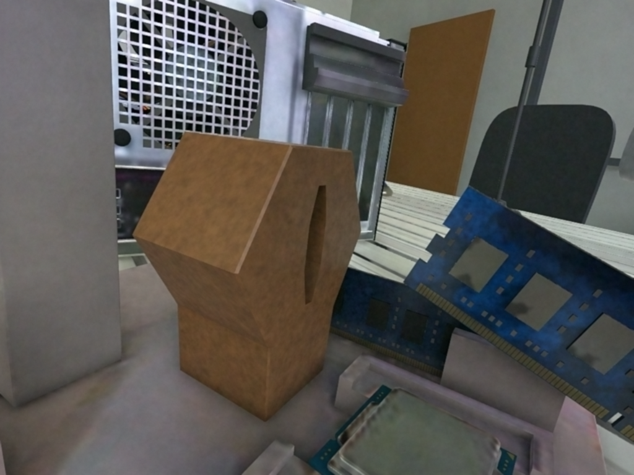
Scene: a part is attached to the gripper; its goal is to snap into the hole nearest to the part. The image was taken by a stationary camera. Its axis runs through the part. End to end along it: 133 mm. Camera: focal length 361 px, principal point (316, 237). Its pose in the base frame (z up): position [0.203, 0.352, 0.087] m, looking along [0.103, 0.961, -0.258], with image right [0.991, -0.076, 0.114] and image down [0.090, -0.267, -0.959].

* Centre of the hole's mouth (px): (315, 246)
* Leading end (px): (433, 236)
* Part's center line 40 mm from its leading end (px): (591, 335)
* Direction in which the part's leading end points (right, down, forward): [-0.78, -0.55, 0.30]
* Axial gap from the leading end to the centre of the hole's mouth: 31.0 mm
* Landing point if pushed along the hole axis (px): (329, 212)
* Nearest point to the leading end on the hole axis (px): (420, 277)
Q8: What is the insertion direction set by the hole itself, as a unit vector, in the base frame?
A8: [-0.81, 0.59, 0.00]
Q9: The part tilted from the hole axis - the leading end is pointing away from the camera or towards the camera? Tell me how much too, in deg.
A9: Towards, 10°
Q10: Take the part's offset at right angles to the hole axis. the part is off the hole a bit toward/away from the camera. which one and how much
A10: away, 3.2 mm
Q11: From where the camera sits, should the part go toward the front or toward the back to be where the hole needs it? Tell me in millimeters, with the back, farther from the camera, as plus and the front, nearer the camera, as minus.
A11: -3.2 mm
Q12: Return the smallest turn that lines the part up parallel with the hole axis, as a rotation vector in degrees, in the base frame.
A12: [-13, -17, -4]
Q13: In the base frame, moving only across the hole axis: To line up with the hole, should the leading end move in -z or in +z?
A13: -z
